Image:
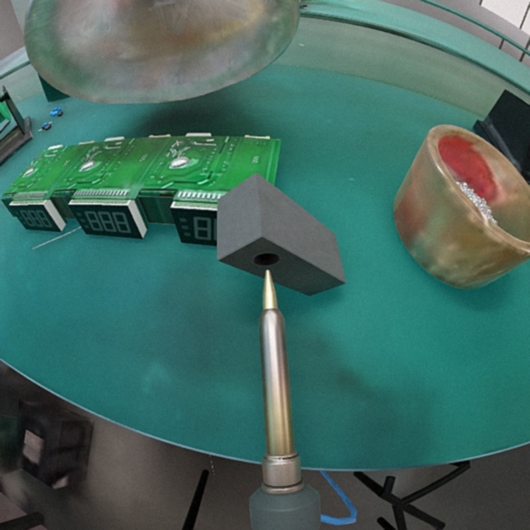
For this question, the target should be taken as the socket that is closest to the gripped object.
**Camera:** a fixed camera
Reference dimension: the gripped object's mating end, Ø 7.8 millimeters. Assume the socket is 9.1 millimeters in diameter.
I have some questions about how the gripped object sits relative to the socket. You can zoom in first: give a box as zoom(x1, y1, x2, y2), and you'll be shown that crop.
zoom(200, 230, 330, 360)
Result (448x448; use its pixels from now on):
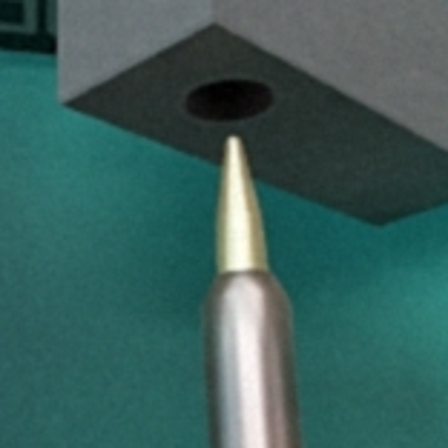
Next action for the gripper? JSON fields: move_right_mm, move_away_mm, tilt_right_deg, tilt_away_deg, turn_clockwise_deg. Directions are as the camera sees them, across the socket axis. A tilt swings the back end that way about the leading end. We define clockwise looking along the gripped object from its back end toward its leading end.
{"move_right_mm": 0.0, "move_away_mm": 4.9, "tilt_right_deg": 1, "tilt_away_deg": 1, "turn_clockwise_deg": 0}
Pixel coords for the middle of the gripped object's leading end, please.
(232,136)
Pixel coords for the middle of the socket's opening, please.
(229,101)
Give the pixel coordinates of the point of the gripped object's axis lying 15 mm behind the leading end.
(244,291)
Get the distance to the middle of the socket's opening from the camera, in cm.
9.5 cm
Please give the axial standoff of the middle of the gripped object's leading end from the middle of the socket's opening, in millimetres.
6.2
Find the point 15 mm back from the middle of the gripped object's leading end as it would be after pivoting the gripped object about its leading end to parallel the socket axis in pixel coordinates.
(247,291)
